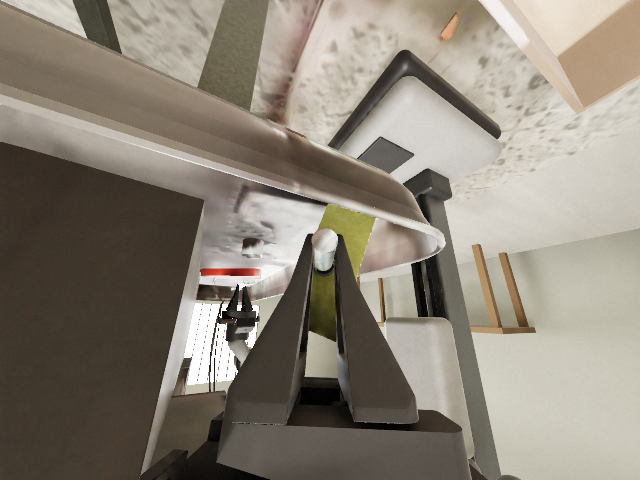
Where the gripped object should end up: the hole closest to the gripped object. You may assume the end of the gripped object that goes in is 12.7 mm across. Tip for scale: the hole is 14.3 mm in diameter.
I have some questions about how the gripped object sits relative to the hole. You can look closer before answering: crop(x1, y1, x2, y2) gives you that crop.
crop(270, 230, 370, 330)
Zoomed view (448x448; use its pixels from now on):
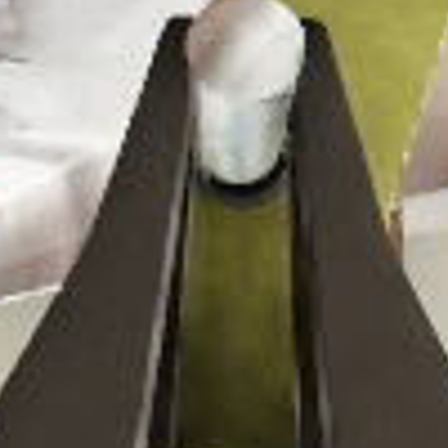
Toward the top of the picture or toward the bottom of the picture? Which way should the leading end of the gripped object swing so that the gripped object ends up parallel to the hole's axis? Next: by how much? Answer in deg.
Up, 2°
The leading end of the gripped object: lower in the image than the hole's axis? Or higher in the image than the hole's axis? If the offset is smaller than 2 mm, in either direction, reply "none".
none
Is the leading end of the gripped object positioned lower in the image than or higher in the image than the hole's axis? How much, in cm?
0.0 cm
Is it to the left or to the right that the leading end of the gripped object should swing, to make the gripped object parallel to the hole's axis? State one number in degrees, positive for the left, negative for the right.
-5
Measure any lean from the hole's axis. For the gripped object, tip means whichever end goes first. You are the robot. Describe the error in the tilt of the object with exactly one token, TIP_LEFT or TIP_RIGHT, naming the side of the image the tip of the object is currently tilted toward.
TIP_LEFT
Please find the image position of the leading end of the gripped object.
(239, 146)
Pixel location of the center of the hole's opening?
(242, 152)
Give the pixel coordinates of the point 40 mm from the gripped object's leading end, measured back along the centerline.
(245, 46)
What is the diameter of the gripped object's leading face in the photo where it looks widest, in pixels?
78 px
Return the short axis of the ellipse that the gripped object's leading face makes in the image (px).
74 px
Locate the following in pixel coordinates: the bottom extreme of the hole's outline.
(242, 197)
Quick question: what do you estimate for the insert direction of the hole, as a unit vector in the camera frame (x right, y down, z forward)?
[0.08, 0.34, 0.94]
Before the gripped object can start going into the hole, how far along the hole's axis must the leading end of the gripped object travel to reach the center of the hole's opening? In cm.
Can't tell exactly when looking along the axis: about 0 to 1.3 cm. A side view would settle it.
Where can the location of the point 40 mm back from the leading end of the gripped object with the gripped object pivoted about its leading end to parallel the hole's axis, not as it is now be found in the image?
(215, 61)
